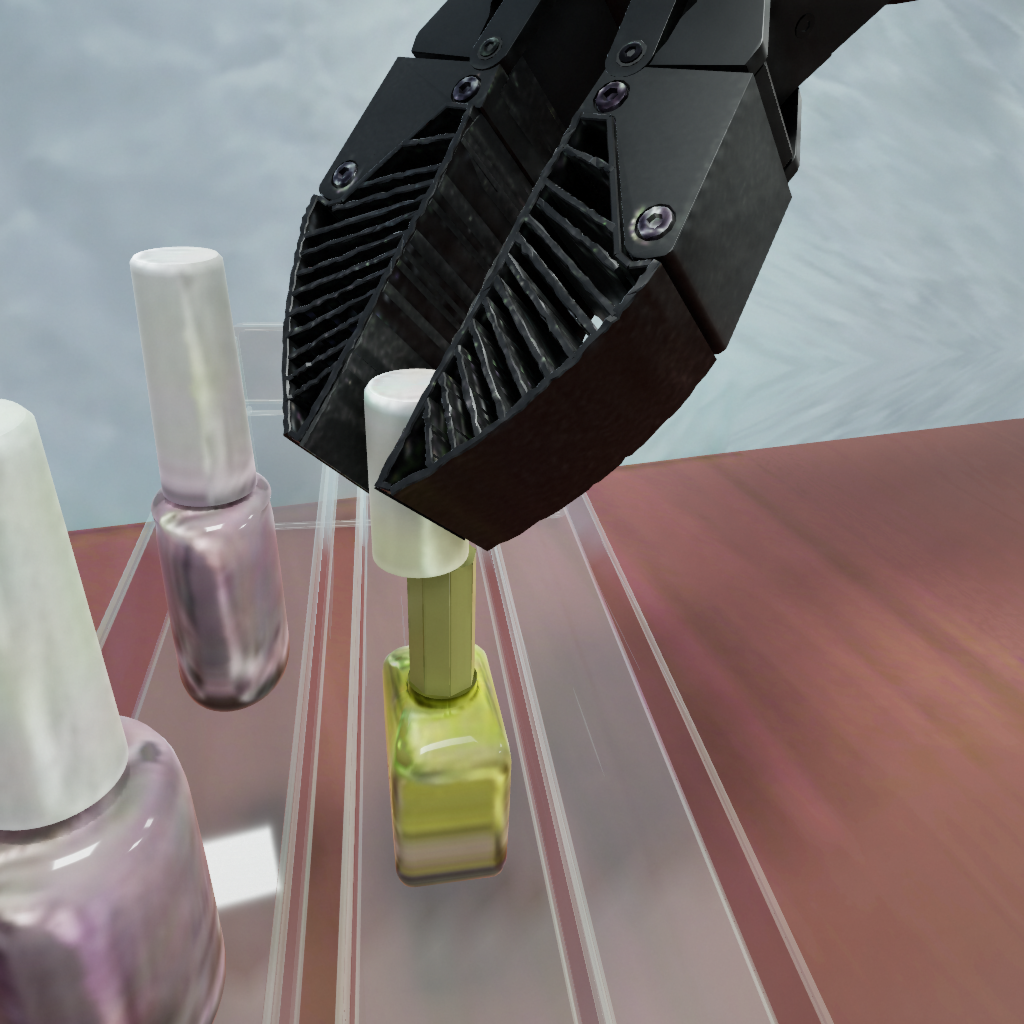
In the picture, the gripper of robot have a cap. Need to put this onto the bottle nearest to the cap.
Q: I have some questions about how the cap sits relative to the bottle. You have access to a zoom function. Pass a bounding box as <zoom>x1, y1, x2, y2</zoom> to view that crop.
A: <zoom>220, 330, 560, 670</zoom>
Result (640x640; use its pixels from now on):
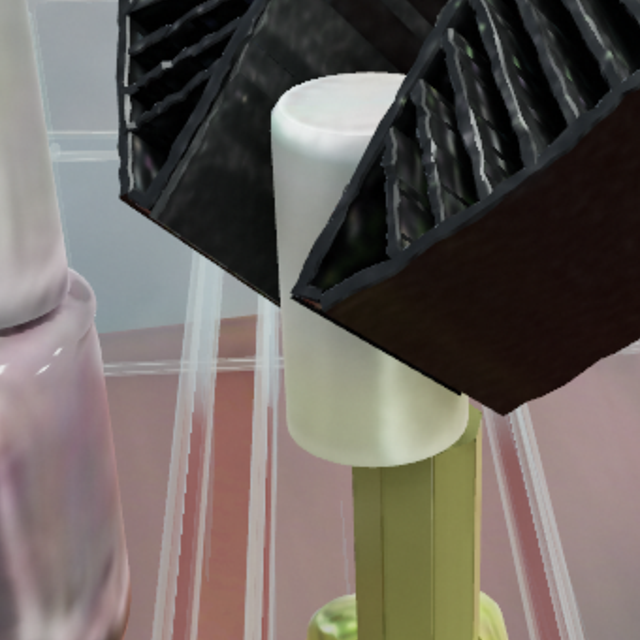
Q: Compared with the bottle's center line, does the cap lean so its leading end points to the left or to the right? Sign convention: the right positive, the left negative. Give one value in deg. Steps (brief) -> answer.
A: Leading end at [378, 417]
30 mm back along its center line: [368, 102]
If it were straight, that would be at [371, 102]
The difference has a component of 3.5 px to the left
At about 12.37 px/mm, that's 3.5 / 12.37 = 0.3 mm
Its upper end leans asin(0.3 / 30) = 1° that way, so its leading end points to the right
Answer: 1
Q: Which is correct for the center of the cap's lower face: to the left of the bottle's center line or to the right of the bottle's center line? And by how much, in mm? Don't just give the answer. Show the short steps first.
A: Leading end at [378, 417], bottle at [417, 421]
Gap along the axis ≈ 1.6 mm
Pushed straight on, it lands at [378, 433]
Its miss has a component of 39.1 px to the left
Scale that way ≈ 11.02 px/mm
Offset = 39.1 / 11.02 = 3.5 mm
Answer: 3.5 mm left
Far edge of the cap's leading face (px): [378, 373]
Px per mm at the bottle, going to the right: 10.9
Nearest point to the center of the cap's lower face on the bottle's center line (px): [417, 406]
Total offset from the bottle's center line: 4.1 mm
